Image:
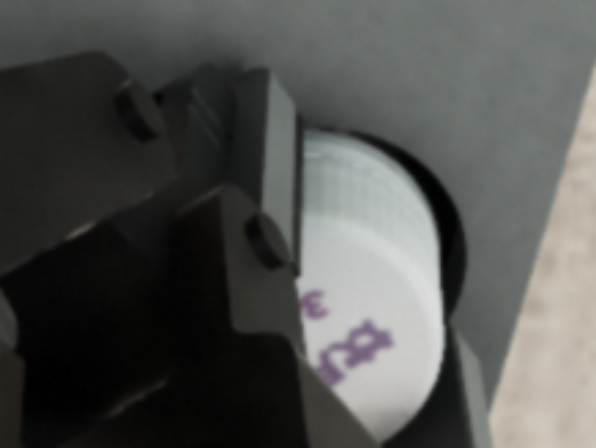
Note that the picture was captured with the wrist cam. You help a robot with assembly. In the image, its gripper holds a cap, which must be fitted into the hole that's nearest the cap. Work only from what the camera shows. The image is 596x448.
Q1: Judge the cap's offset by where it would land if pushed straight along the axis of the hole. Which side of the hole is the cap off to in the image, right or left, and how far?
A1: Left, 1.9 mm
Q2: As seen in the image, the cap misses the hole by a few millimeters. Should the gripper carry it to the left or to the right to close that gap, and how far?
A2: To the right, 1.9 mm
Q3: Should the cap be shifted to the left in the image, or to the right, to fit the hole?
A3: It should be shifted to the right.
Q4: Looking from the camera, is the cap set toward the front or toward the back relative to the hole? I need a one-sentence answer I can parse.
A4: It is set toward the front.
